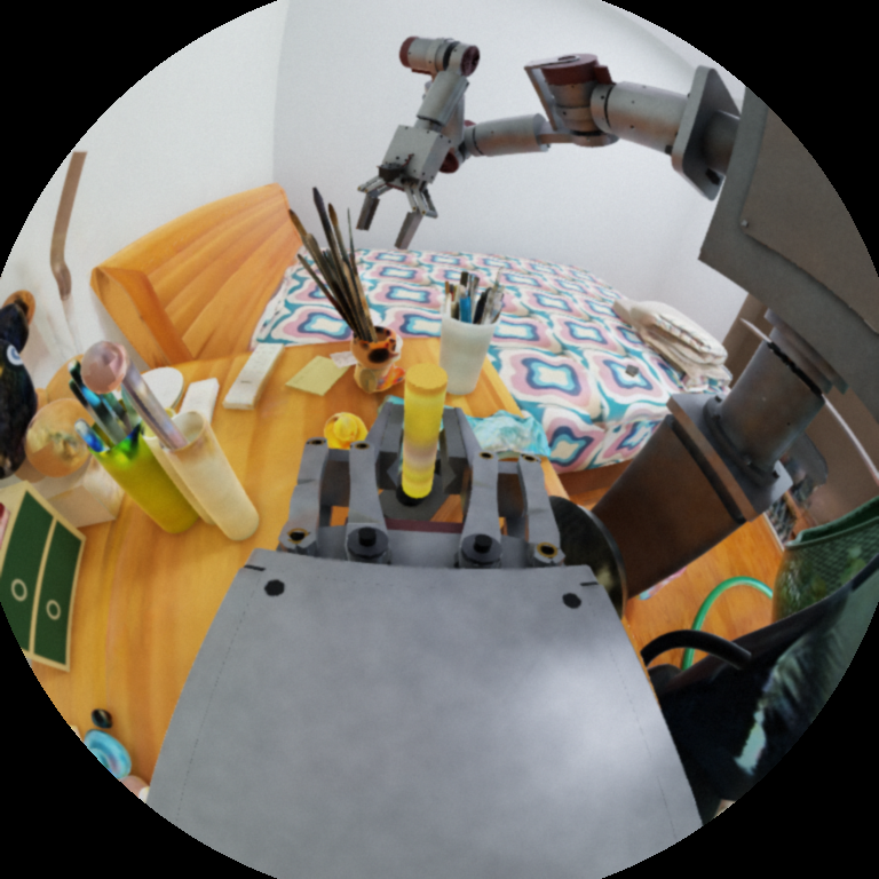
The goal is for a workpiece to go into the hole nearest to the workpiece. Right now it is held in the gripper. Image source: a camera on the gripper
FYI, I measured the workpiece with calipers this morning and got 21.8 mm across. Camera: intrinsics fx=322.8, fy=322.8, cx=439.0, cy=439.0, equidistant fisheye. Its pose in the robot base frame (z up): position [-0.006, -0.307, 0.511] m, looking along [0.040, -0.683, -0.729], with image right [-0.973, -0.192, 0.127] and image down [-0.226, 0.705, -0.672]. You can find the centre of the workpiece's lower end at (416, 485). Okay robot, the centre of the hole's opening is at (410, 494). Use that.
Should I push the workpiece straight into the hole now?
Not yet. Move the workpiece 4.1 mm left and 2.9 mm towards the camera. Then push it straight in.
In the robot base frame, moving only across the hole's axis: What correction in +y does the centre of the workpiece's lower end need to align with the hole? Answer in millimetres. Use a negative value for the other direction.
3.5
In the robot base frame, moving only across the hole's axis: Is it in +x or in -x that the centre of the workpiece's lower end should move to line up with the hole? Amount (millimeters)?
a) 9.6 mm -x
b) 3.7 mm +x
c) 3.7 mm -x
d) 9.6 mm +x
b
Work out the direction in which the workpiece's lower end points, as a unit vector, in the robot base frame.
[-0.02, -0.02, -1.00]
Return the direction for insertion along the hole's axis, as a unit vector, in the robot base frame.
[0.00, 0.00, -1.00]
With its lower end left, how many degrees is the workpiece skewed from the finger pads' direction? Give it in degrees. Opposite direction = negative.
-1
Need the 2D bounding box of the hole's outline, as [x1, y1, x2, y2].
[395, 481, 425, 506]
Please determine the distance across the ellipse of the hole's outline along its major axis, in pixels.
30 px
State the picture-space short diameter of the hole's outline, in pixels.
25 px
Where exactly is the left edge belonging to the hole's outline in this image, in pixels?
(395, 492)
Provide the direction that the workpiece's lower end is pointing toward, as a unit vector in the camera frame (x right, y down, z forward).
[-0.10, 0.66, 0.74]
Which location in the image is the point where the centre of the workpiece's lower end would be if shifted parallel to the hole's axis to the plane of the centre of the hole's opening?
(416, 491)
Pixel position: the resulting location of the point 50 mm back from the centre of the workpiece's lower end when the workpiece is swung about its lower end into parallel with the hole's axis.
(422, 441)
